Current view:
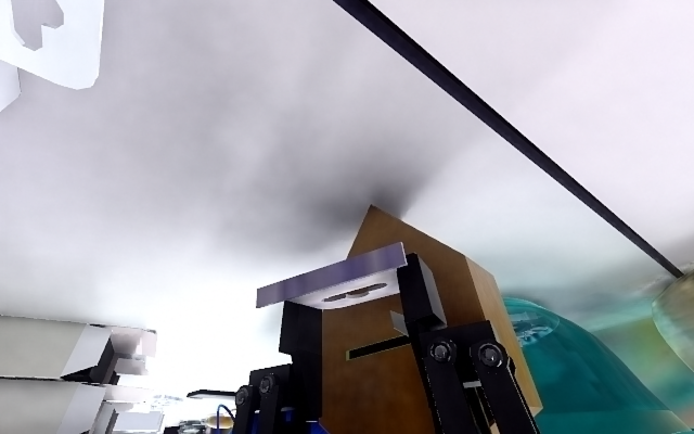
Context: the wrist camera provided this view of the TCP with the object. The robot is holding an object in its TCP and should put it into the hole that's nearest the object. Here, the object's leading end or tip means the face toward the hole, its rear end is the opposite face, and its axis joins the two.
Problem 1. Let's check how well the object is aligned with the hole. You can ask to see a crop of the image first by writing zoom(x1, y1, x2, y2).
zoom(280, 174, 540, 434)
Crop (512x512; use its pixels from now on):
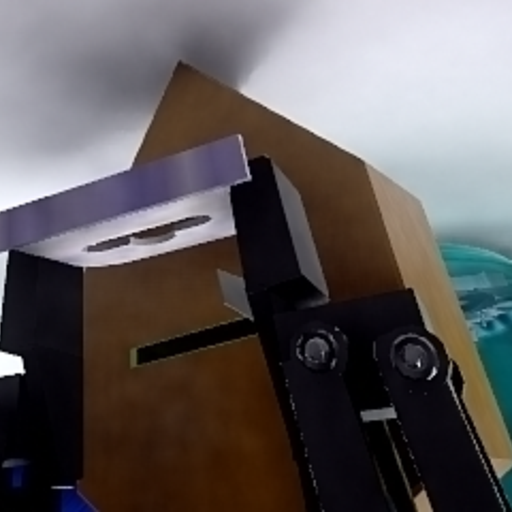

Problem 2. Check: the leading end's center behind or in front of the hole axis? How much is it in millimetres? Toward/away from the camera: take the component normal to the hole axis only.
1.8 mm in front

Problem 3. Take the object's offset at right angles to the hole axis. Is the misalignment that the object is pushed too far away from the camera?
No

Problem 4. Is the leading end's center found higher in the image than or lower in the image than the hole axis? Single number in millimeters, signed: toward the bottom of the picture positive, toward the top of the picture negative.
-15.0

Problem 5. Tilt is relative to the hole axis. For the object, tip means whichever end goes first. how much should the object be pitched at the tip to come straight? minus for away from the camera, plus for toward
+17°

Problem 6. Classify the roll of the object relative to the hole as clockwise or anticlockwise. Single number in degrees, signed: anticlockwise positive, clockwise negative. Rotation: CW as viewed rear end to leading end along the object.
-1

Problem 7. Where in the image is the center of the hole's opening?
x=209, y=337

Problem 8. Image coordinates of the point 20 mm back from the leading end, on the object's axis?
x=126, y=223

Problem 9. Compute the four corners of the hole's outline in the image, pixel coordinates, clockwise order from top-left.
x=136, y=348, x=294, y=303, x=298, y=323, x=137, y=365

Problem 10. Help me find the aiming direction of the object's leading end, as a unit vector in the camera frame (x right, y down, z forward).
[0.49, 0.40, 0.77]

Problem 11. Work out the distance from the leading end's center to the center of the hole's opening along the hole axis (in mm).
17.9

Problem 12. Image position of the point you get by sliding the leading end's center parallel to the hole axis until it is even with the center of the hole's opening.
x=232, y=266

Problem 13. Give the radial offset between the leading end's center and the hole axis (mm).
15.1
